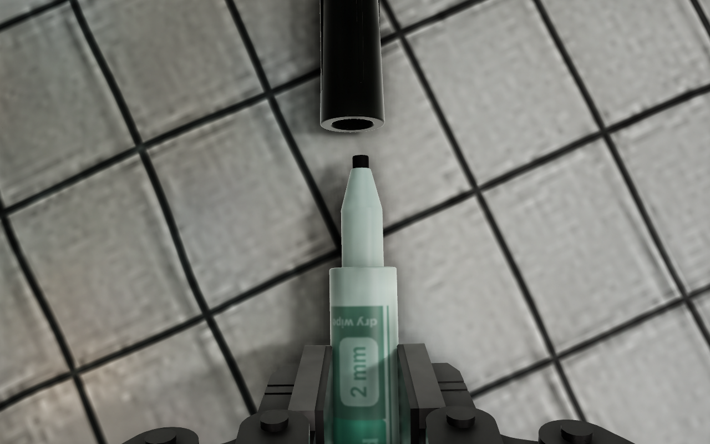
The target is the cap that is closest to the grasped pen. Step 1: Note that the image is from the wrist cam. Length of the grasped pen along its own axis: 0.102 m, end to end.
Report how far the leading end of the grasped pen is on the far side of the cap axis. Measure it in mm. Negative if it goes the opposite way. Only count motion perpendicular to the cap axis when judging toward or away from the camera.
+0.1
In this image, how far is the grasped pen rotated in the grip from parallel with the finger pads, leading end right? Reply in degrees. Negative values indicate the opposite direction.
0.0
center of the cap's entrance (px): (352, 124)
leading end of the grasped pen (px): (360, 156)
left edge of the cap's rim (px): (331, 125)
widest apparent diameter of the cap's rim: 41 px
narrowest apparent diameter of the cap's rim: 11 px
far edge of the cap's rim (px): (352, 129)
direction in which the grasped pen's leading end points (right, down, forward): [-0.02, -0.99, 0.11]
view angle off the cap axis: 75.3 degrees
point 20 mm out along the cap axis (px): (354, 205)
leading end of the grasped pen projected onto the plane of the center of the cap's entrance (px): (359, 124)
